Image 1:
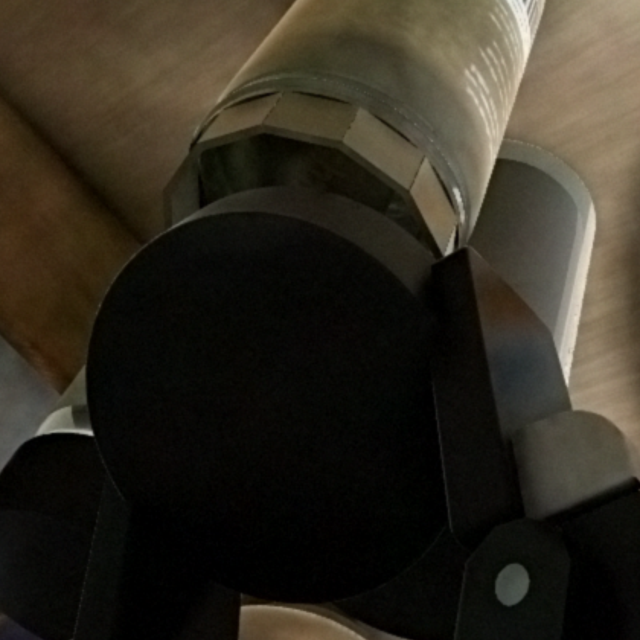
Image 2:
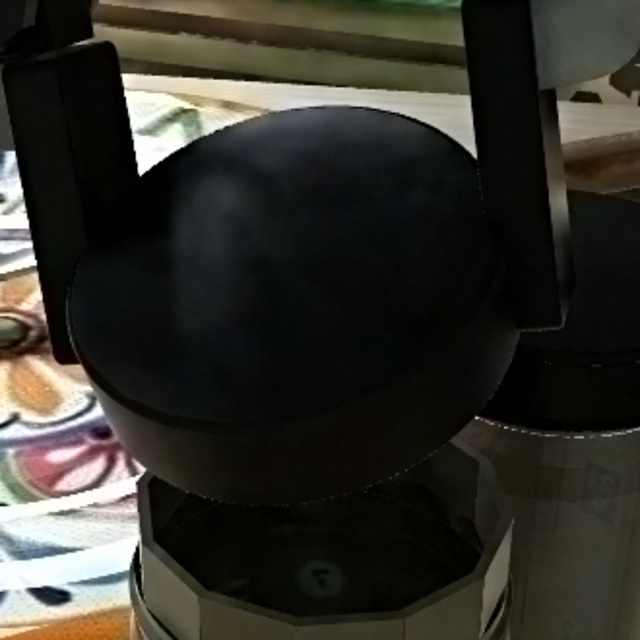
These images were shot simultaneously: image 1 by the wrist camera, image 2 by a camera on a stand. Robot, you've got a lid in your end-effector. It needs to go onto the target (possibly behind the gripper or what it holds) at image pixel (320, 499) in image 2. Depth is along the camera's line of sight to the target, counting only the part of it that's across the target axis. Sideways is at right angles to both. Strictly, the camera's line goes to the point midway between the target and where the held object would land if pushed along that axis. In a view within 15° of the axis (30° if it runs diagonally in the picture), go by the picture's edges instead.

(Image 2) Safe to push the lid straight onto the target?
No. Tilt the lid's back end 14.2 deg to the right and 15.9 deg away from the viewer, pivoting on its leading end. Shift the lid 2 mm to the right and 8 mm toward the viewer. Then push it straight on.
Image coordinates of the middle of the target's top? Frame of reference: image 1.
(297, 253)
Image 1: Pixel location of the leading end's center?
(300, 371)
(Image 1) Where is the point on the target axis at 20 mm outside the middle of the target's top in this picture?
(246, 346)
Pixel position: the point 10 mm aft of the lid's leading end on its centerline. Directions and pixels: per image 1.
(272, 403)
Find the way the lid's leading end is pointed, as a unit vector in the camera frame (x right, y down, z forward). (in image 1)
[0.29, -0.15, 0.95]
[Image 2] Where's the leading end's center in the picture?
(304, 329)
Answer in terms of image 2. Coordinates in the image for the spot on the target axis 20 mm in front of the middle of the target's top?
(323, 358)
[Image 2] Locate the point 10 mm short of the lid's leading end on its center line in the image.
(283, 271)
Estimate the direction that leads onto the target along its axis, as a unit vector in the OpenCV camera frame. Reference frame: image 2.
[0.03, 0.86, 0.51]
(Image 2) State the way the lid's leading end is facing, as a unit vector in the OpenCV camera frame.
[0.30, 0.67, 0.68]
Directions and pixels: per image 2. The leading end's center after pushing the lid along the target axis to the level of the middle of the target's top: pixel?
(302, 461)
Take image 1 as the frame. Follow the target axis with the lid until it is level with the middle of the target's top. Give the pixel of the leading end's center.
(343, 279)
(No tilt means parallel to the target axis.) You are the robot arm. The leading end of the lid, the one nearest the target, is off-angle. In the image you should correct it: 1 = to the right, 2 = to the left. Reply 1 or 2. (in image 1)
2
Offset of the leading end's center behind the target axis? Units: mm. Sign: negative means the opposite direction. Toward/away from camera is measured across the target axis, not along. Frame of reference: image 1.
+1
